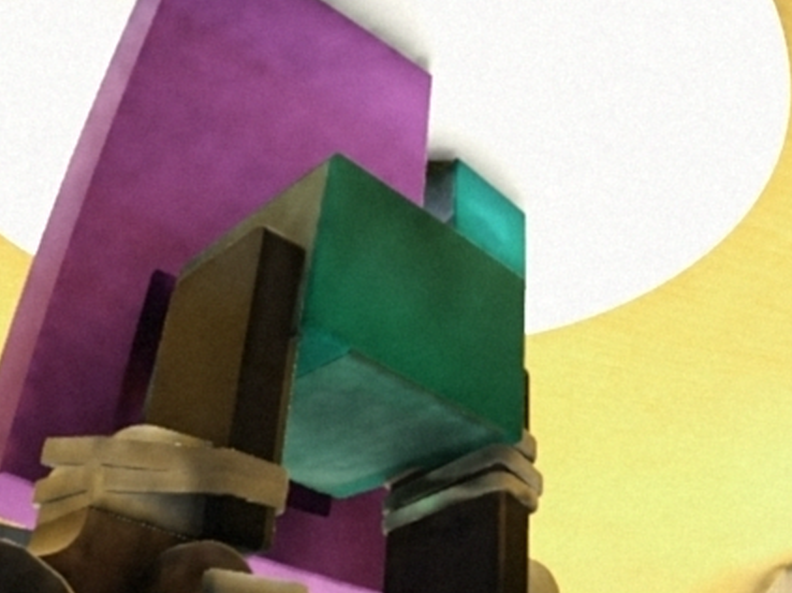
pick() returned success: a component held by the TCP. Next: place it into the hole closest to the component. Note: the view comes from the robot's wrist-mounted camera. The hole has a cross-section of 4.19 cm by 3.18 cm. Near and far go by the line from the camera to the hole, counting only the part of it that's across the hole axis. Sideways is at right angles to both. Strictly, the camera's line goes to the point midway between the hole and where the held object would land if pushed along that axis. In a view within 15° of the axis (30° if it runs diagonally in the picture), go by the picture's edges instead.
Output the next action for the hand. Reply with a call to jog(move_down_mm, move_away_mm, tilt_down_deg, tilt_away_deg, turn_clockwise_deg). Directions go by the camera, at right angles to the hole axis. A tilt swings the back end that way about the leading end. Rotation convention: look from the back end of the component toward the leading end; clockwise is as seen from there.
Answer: jog(0.2, 0.3, 0, -3, -1)

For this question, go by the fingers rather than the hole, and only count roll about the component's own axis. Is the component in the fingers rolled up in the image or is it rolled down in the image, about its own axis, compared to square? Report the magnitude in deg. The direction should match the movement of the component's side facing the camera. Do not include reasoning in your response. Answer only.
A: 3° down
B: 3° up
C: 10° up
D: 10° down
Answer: B

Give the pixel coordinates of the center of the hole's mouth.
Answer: (241, 398)

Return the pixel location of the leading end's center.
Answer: (259, 387)

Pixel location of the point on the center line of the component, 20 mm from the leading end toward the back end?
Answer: (339, 347)

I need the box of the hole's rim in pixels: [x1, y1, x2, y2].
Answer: [106, 265, 351, 523]

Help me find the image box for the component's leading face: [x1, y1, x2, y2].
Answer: [137, 264, 358, 505]

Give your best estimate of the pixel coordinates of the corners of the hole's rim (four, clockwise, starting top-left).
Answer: (152, 265), (351, 359), (329, 523), (106, 444)

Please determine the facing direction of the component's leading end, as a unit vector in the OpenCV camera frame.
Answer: [-0.64, 0.30, 0.71]

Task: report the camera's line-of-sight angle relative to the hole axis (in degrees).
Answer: 36

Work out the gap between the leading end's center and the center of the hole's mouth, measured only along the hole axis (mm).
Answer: 6.2

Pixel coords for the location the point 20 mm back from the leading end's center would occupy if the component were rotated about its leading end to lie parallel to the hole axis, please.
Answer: (335, 348)

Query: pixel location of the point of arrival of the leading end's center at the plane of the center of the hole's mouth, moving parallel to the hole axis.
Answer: (239, 397)

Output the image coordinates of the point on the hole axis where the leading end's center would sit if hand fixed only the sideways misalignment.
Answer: (261, 387)
